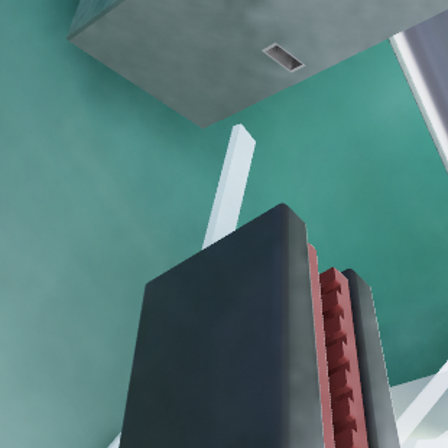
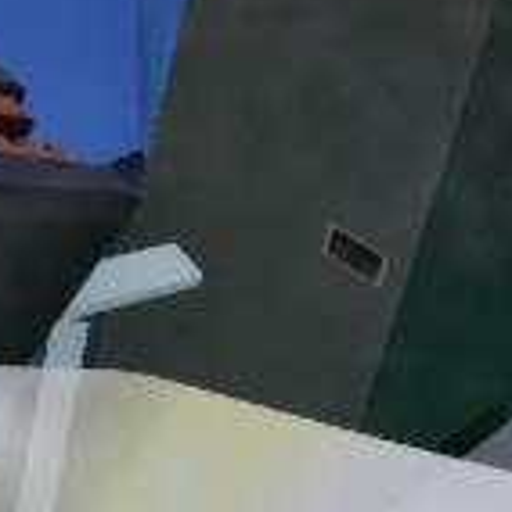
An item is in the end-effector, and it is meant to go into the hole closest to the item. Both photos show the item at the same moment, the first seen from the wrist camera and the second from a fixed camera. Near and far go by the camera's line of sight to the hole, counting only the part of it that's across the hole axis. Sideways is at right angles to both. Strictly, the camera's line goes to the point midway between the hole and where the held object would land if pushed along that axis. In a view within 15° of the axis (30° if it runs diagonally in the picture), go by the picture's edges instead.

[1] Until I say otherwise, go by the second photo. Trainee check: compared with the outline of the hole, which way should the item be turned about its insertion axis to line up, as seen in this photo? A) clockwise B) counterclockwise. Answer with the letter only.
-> B

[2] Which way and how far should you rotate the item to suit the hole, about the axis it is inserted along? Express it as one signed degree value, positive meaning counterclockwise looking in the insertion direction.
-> +15°

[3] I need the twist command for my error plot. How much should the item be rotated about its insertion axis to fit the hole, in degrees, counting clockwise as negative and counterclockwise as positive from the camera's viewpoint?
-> 15°

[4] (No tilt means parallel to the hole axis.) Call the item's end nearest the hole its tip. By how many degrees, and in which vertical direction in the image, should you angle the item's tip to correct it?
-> 10° up

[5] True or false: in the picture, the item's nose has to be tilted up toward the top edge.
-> True

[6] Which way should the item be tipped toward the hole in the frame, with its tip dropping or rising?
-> rising

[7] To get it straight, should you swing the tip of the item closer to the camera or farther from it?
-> closer

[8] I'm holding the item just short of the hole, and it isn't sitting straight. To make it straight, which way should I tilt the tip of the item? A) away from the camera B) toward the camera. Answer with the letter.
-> B

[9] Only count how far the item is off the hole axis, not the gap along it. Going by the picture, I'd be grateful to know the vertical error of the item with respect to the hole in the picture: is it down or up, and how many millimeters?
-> Up, 7.5 mm
